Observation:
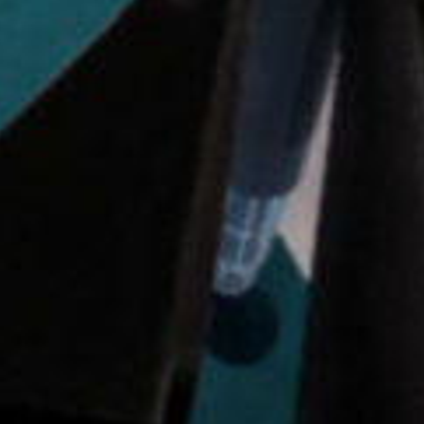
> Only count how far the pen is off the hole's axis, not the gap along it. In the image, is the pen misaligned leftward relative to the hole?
Yes
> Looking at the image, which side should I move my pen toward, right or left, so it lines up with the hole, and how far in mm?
Right, 2.6 mm
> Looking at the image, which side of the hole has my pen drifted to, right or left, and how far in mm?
Left, 2.6 mm
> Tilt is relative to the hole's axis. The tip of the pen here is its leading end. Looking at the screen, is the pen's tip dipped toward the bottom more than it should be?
Yes
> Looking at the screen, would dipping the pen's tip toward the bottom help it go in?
No
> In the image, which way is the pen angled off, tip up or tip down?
Tip down
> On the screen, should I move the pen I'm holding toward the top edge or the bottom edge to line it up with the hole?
bottom
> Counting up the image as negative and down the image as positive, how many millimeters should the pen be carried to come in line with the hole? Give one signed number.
+0.9 mm
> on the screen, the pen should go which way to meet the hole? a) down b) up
a
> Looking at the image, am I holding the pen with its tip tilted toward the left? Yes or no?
No
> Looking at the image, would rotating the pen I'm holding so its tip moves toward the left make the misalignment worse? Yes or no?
No
